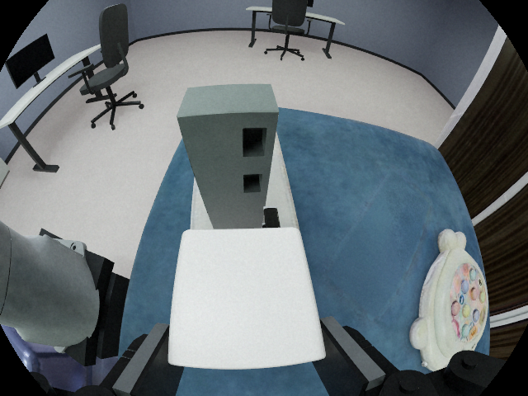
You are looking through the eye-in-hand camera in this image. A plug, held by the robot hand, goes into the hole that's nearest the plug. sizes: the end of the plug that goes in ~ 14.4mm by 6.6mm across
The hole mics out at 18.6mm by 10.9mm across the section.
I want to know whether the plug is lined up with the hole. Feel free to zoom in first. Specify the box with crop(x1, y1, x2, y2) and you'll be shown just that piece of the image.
crop(130, 60, 380, 310)
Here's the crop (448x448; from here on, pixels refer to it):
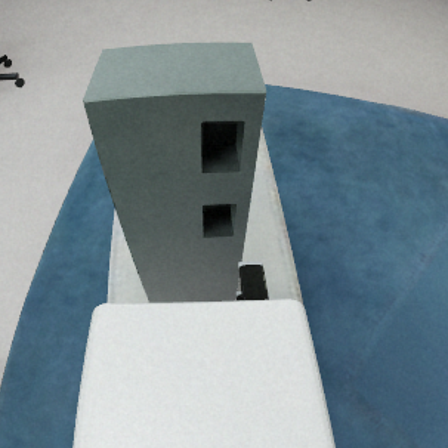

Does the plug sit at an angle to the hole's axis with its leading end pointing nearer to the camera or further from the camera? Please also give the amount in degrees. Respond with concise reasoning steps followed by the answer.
If it were straight, the plug would be seen about 63° from end-on
It's seen about 50° from end-on
Its tail end leans 63 - 50 = 13° nearer to the camera, so its leading end points further from the camera
Answer: Further, 13 degrees

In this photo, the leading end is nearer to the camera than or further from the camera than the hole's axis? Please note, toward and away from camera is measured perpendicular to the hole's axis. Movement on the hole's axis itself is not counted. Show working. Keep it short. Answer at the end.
Leading end at (248, 277), hole at (219, 221)
Gap along the axis ≈ 26.1 mm
Pushed straight in, it lands at (239, 205)
Its miss has a component of 14.5 px nearer to the camera
Scale that way ≈ 1.83 px/mm
Offset = 14.5 / 1.83 = 7.9 mm
Answer: Nearer

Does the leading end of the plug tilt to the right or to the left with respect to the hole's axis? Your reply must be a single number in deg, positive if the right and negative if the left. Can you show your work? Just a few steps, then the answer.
Leading end at (248, 277)
30 mm back along its center line: (261, 375)
If it were straight, that would be at (262, 383)
The difference has a component of 0.8 px to the left
At about 4.15 px/mm, that's 0.8 / 4.15 = 0.2 mm
Its tail end leans asin(0.2 / 30) = 0° that way
Answer: 0

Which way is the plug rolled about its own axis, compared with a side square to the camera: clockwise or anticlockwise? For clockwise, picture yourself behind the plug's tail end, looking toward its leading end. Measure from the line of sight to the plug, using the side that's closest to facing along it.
Clockwise

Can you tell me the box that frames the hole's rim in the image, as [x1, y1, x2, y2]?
[202, 203, 236, 237]

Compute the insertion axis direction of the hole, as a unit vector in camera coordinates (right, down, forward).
[-0.10, -0.85, 0.52]

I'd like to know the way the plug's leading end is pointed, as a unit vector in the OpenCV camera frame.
[-0.09, -0.71, 0.70]
